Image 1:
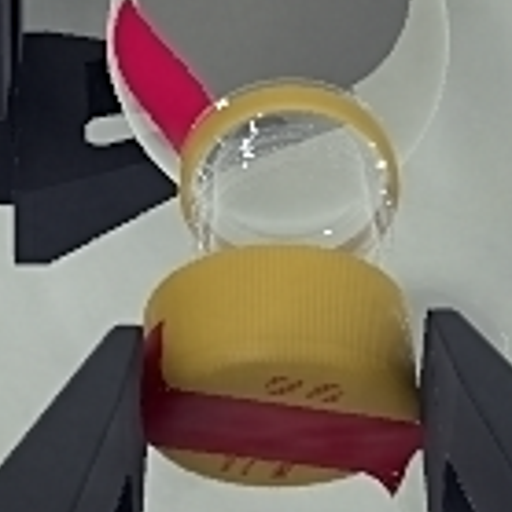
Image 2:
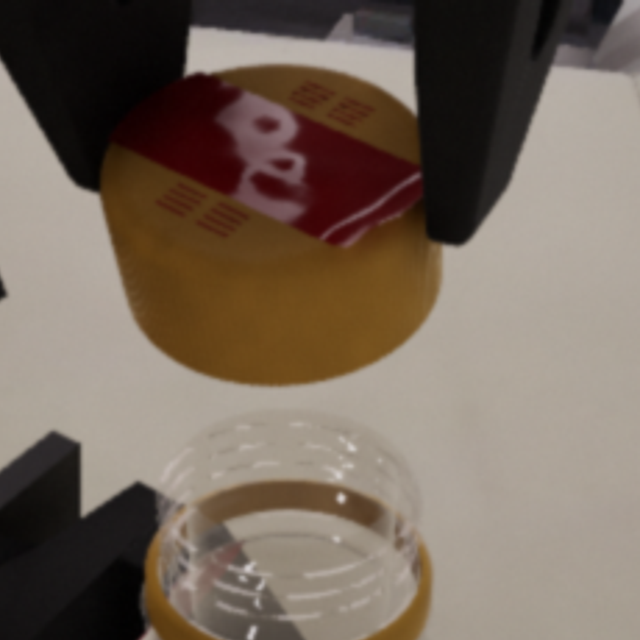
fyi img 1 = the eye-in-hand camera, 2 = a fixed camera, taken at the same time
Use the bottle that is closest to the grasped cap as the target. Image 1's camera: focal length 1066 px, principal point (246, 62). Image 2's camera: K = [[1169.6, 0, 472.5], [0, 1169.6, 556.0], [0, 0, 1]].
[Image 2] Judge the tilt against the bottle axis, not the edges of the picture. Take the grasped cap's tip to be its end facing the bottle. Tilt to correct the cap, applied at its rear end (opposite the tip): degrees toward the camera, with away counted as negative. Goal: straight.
-14.5°
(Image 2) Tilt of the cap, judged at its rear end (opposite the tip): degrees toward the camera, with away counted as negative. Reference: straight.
14.5°
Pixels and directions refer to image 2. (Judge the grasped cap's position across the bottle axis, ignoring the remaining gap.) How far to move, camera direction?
5.5 mm toward the camera.
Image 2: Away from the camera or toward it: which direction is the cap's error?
Away from the camera.
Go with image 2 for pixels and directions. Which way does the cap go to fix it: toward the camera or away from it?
Toward the camera, 5.5 mm.
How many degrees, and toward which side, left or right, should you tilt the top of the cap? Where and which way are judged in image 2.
6.2 degrees, right
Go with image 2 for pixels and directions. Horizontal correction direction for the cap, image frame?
right
